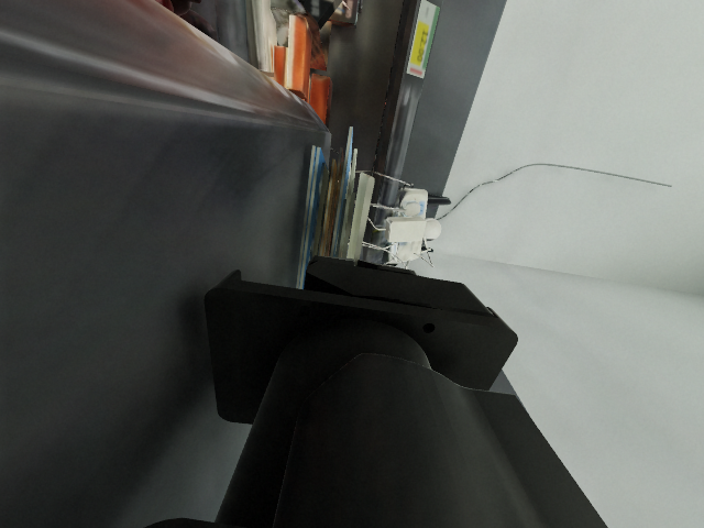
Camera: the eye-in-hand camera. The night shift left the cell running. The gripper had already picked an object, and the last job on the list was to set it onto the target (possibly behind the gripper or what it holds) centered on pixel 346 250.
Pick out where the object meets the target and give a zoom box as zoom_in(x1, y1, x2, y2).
zoom_in(200, 60, 580, 440)
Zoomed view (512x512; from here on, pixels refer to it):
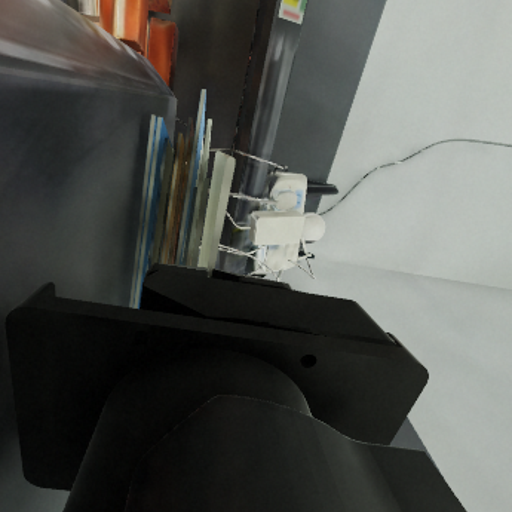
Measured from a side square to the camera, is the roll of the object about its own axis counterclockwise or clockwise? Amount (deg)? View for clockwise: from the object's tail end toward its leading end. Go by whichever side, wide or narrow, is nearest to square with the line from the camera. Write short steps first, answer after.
Across its leading end, its midline runs from (194, 307) to (219, 152)
Square to the camera, that would run from (193, 315) to (218, 155)
So it's rolled about 16° counterclockwise
Answer: counterclockwise, 16 degrees
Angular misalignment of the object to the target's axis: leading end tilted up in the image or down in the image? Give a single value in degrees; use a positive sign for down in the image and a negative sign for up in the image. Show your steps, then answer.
Leading end at (205, 237)
10 mm back along its center line: (216, 239)
If it were straight, that would be at (216, 239)
The difference has a component of 0.1 px up in the image
At about 1.17 px/mm, that's 0.1 / 1.17 = 0.1 mm
Its tail end leans asin(0.1 / 10) = 1° that way, so its leading end points down in the image
Answer: +1
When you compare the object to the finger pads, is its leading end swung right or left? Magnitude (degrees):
Unclear from this view: somewhere between 104 degrees left and 40 degrees left. I'd look again from closer, or from another side.
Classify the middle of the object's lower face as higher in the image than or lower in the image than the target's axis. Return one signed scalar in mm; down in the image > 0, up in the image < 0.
-16.9
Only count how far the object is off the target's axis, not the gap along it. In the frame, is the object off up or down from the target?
up
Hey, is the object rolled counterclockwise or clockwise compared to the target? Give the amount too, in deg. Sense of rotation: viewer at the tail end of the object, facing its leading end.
counterclockwise, 17 degrees
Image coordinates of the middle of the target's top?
(197, 256)
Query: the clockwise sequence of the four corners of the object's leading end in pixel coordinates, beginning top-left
(216, 150), (226, 156), (187, 382), (197, 268)
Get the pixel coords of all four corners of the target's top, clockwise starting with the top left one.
(211, 177), (186, 341), (190, 298), (204, 206)
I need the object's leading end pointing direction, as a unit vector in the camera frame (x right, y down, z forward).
[-0.99, -0.15, -0.05]
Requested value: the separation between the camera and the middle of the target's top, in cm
26.1 cm
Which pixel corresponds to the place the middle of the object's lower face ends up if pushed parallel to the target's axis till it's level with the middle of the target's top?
(201, 237)
